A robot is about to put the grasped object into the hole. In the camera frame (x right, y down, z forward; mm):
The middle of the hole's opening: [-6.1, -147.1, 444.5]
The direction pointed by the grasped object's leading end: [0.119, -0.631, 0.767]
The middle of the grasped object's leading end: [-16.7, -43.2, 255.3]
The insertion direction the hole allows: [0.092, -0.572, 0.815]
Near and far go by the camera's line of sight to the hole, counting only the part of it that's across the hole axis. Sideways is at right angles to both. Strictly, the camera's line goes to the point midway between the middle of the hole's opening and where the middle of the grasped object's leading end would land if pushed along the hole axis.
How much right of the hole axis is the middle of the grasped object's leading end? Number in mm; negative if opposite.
0.9

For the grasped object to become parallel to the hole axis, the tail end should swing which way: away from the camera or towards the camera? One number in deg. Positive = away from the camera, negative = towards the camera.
-5

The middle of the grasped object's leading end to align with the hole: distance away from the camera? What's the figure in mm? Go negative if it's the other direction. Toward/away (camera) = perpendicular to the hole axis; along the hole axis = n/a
25.4
